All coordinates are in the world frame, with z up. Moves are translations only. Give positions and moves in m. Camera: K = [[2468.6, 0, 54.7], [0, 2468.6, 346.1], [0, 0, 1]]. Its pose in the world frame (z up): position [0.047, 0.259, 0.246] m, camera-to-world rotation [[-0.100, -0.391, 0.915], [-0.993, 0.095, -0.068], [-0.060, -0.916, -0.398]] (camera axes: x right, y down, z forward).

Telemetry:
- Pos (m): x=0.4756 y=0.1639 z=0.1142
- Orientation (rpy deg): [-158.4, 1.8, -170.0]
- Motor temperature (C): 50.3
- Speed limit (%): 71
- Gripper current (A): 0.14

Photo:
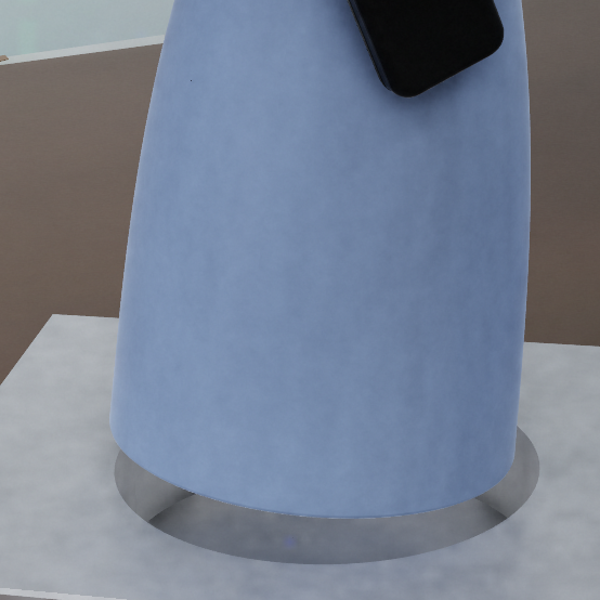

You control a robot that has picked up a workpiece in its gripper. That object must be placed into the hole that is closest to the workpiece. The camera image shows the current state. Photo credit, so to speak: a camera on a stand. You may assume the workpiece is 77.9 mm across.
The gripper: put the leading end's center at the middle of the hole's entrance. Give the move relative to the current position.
x=-0.0030 y=-0.0021 z=-0.0048
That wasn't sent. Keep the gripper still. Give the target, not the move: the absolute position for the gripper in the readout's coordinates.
x=0.4756 y=0.1639 z=0.1142
